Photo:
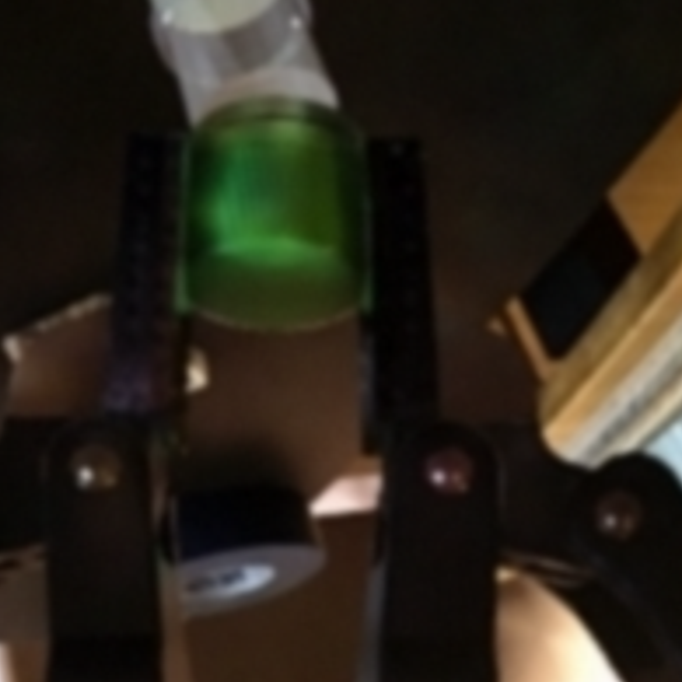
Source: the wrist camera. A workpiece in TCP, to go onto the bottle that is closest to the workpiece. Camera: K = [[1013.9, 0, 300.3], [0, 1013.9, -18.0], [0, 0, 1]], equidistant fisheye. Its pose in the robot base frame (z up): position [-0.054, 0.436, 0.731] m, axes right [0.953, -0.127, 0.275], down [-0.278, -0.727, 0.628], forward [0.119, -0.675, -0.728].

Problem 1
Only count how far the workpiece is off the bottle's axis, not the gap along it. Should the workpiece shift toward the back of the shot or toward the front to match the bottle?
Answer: Toward the front
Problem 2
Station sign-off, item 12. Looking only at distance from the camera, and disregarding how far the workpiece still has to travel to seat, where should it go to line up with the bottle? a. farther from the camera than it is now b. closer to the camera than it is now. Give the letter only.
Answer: b
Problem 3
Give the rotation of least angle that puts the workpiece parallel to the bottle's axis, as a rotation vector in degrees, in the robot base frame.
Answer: [-2, 17, 0]
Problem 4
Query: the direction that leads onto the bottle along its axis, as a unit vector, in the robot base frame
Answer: [0.00, 0.00, -1.00]
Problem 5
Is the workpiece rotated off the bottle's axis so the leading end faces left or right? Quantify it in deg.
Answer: 17 degrees right
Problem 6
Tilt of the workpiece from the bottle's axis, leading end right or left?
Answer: right
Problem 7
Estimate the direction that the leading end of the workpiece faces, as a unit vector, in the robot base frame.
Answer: [0.28, 0.04, -0.96]
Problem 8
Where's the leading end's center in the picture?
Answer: x=277, y=149
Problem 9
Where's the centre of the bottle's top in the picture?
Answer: x=267, y=120
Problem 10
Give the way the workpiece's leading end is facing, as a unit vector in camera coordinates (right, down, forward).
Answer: [0.00, -0.71, 0.70]
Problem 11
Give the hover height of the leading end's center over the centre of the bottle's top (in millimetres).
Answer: 3.8
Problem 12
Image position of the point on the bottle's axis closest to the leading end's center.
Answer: x=273, y=140
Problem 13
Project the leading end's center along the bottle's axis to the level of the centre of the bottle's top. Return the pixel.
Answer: x=270, y=130
